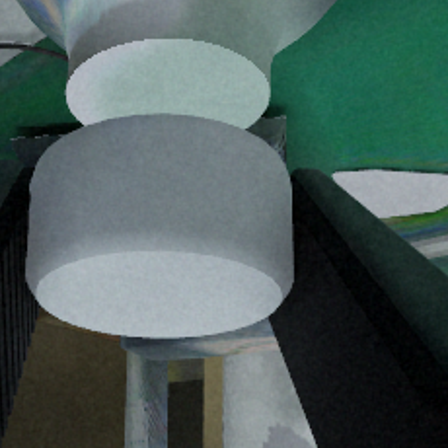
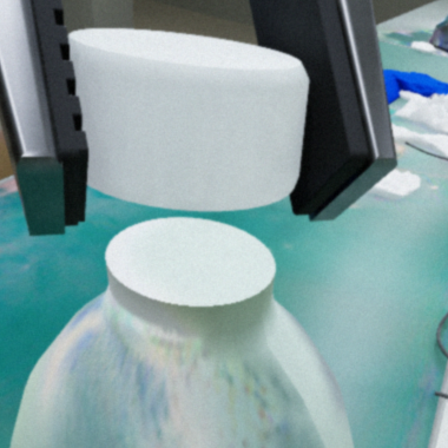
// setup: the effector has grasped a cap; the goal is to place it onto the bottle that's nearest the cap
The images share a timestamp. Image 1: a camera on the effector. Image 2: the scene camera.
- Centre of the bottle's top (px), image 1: [166, 100]
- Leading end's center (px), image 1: [159, 187]
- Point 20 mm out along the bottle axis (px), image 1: [163, 226]
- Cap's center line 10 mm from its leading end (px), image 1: [158, 252]
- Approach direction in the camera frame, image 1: [0.04, -0.96, 0.28]
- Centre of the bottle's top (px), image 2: [193, 256]
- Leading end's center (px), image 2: [188, 169]
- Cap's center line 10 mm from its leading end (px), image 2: [189, 101]
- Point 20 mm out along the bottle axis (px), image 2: [198, 142]
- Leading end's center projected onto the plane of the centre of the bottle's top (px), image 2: [185, 251]
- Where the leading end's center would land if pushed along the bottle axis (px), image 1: [161, 93]
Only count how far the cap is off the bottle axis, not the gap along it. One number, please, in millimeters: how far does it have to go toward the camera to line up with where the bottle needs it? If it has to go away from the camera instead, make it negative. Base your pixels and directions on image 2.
+1.6 mm
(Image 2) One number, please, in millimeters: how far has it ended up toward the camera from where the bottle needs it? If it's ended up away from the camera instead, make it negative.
-1.6 mm
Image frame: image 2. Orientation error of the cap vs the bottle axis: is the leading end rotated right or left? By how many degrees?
1.2° right
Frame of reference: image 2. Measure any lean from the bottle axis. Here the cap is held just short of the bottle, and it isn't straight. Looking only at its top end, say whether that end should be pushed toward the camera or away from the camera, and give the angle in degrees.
Toward the camera, 4.7°
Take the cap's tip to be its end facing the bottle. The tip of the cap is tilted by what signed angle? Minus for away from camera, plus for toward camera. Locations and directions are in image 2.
+4.7°
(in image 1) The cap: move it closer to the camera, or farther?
Farther
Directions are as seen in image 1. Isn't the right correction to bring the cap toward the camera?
No
